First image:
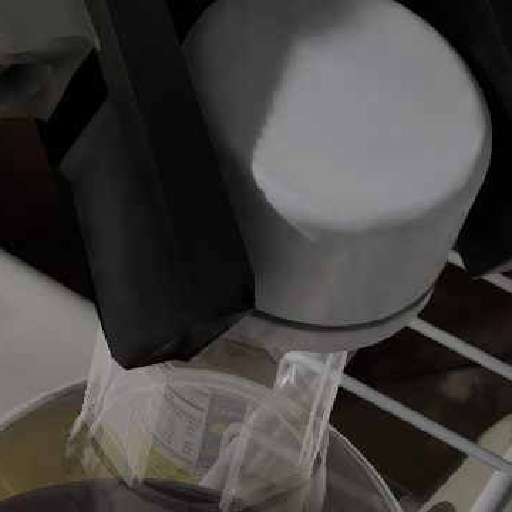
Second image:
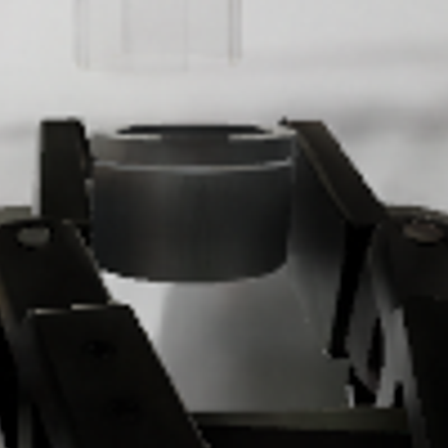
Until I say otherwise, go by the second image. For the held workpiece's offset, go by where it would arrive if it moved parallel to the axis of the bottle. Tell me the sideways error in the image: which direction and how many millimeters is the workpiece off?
Right, 5.2 mm
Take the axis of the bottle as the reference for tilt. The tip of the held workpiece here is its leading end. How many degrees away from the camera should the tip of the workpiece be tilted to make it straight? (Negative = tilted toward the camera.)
8°
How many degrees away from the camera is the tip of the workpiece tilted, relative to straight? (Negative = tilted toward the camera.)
-8°
